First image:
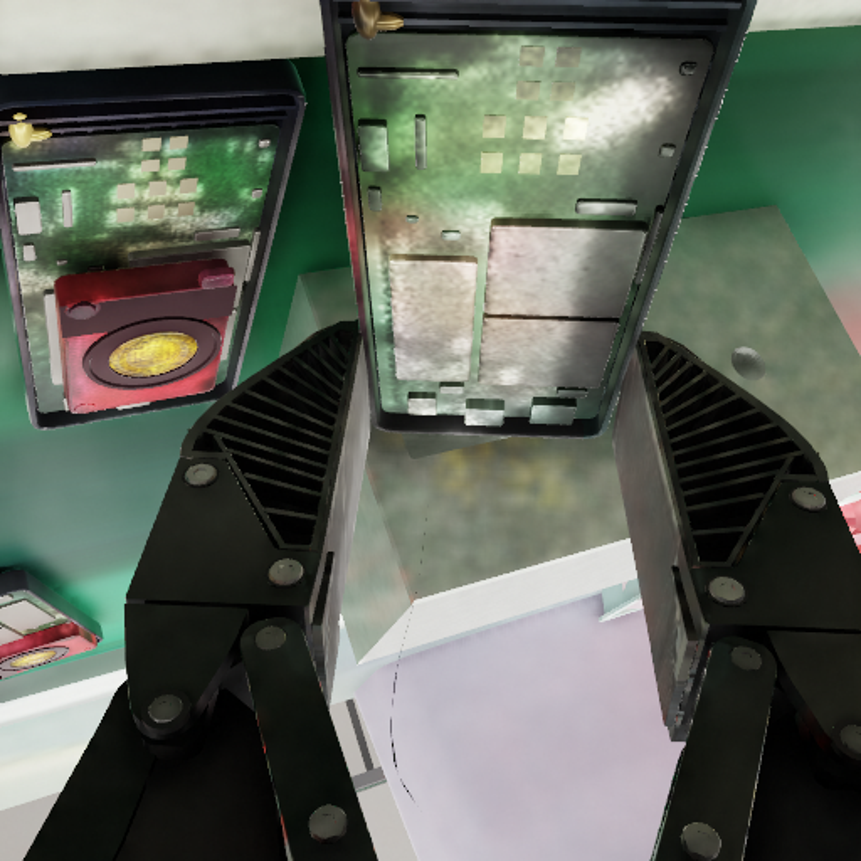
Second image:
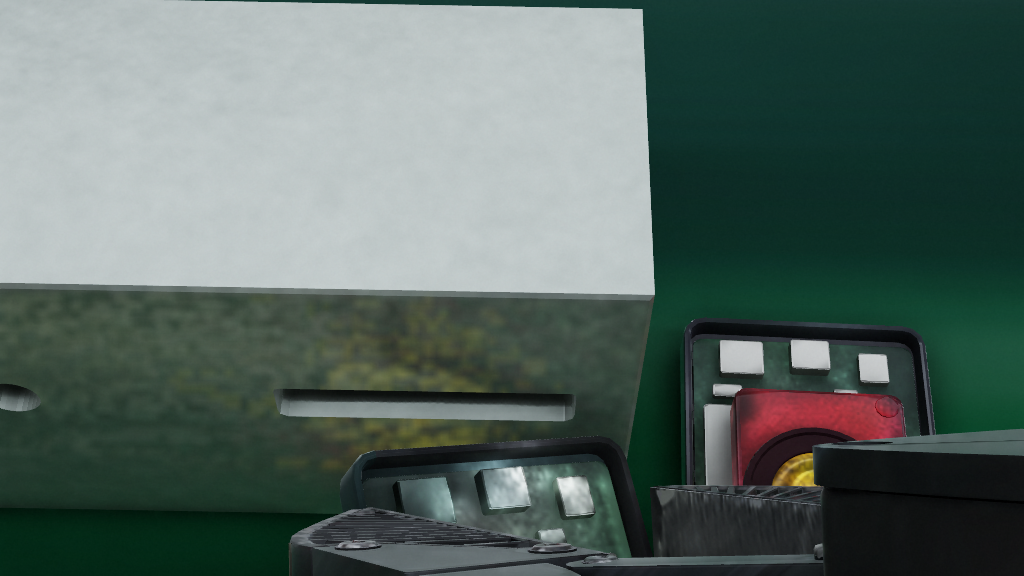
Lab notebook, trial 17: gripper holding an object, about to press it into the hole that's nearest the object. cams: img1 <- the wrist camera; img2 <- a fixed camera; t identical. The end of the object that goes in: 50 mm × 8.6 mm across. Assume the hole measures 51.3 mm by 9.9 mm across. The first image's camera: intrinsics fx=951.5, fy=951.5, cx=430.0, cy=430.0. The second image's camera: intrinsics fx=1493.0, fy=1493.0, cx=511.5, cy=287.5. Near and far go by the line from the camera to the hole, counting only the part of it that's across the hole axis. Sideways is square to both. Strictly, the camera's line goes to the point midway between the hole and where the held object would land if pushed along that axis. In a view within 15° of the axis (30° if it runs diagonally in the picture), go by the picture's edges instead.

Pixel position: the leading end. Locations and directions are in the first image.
[487, 420]
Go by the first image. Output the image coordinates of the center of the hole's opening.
[506, 417]
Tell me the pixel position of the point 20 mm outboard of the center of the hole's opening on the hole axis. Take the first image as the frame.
[536, 376]
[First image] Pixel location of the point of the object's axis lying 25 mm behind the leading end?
[493, 359]
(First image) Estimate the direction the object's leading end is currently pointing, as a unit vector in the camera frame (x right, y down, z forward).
[0.01, 0.46, 0.89]
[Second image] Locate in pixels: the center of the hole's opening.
[425, 405]
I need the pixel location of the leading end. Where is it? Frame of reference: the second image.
[481, 450]
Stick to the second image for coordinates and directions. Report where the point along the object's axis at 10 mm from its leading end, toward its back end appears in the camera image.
[494, 507]
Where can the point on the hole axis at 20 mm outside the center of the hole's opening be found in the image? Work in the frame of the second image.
[419, 512]
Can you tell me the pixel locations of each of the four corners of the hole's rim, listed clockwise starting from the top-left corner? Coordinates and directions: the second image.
[272, 388], [576, 394], [573, 421], [279, 416]
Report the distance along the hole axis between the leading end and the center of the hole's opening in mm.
10.3 mm
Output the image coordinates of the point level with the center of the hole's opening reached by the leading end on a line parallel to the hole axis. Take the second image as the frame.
[482, 396]
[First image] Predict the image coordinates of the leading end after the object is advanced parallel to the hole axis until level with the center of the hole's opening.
[473, 439]
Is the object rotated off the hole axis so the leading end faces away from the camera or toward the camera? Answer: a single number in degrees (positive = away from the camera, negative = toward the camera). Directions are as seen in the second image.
-6
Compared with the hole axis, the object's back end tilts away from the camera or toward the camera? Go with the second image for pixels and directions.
Away
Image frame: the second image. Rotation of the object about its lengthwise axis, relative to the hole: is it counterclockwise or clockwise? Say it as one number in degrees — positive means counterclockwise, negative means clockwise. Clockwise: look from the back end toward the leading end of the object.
-22
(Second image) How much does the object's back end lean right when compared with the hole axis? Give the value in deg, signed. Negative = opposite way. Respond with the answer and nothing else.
14
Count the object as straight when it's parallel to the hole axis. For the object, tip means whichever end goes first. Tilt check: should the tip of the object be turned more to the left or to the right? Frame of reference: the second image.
right
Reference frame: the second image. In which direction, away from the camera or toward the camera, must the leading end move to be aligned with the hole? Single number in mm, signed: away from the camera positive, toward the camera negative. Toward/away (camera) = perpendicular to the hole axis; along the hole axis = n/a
4.0
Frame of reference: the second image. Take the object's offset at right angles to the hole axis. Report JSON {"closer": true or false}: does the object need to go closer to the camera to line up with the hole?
{"closer": false}
